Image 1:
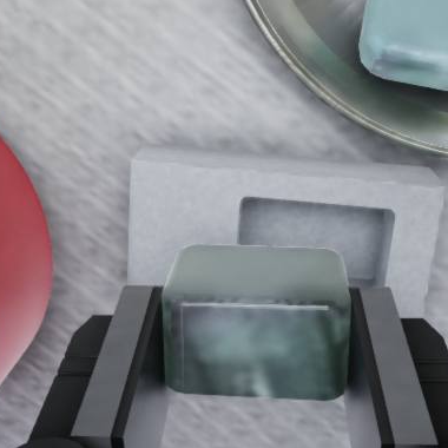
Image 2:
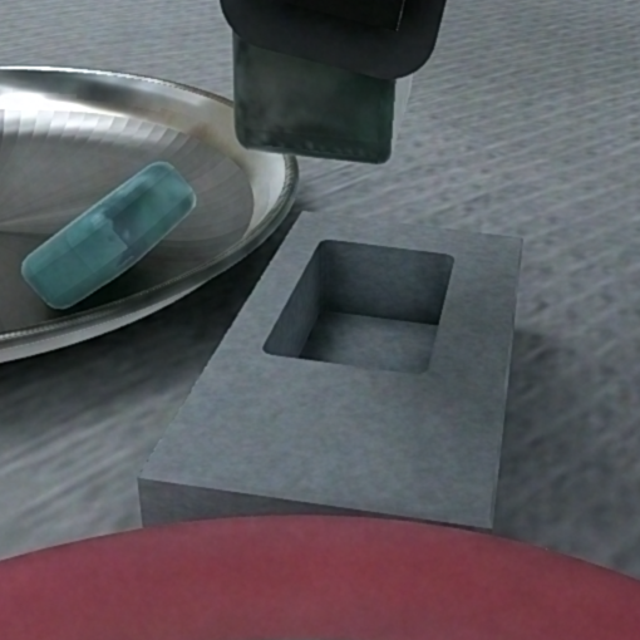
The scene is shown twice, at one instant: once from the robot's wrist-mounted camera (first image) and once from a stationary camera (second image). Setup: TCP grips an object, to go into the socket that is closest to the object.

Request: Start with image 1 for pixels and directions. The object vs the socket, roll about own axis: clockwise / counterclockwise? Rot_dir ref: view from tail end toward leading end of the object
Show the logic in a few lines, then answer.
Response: Across its leading end, its midline runs from (186, 284) to (334, 290)
Matched to the socket, that would run from (186, 280) to (333, 294)
So it's rolled about 4° counterclockwise
So: counterclockwise
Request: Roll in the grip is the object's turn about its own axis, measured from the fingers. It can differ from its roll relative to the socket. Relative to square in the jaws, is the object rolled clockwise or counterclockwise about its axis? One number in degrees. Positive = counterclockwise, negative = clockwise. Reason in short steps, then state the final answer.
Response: Across its leading end, its midline runs from (186, 284) to (334, 290)
Square in the fingers, that would run from (186, 286) to (334, 288)
So it's rolled about 1° clockwise
So: -1
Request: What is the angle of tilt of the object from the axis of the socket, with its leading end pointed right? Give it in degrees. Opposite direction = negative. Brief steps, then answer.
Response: Leading end at (259, 287)
20 mm back along its center line: (255, 336)
If it were straight, that would be at (255, 334)
The difference has a component of 0.5 px left
At about 5.98 px/mm, that's 0.5 / 5.98 = 0.1 mm
Its tail end leans asin(0.1 / 20) = 0° that way
So: 0
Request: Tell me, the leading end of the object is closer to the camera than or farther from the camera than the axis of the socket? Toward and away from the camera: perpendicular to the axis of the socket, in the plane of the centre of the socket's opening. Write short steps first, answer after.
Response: Image 1: leading end at (259, 287), socket at (312, 250)
Image 2: leading end at (332, 122), socket at (367, 299)
Let g be the gap along the axis, d the offset away from image 1's camera, and s the offset to the right in image 1
s ≈ -11.5 mm
In image 1 it looks 6.0 mm out along the axis: 0.35 g + 0.93 d + 0.09 s = 6.0
In image 2 it looks 22.9 mm out along the axis: 0.85 g - 0.03 d + 0.52 s = 22.9
Solving: g = 33.8 mm, d = -5.2 mm
So: closer
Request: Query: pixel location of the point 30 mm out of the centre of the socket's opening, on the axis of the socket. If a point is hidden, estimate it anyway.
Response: (318, 302)
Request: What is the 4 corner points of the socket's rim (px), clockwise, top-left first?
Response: (240, 195), (396, 209), (381, 303), (232, 288)
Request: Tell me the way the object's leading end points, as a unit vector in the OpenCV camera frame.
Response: [0.10, -0.32, 0.94]
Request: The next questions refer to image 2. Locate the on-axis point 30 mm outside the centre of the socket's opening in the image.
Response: (374, 121)
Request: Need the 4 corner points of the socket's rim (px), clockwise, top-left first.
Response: (321, 238), (455, 255), (426, 375), (258, 353)
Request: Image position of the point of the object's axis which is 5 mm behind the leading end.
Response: (333, 85)
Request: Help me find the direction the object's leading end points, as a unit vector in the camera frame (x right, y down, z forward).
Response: [-0.09, 0.88, 0.47]
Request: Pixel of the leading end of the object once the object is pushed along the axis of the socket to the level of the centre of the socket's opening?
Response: (328, 337)
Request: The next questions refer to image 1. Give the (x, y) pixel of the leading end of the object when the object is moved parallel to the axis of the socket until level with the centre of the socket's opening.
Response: (263, 232)
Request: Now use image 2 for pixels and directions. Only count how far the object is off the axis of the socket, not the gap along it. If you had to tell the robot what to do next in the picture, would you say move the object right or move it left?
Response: I'd say move it right.
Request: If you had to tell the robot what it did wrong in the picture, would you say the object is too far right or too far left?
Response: I'd say it's too far left.
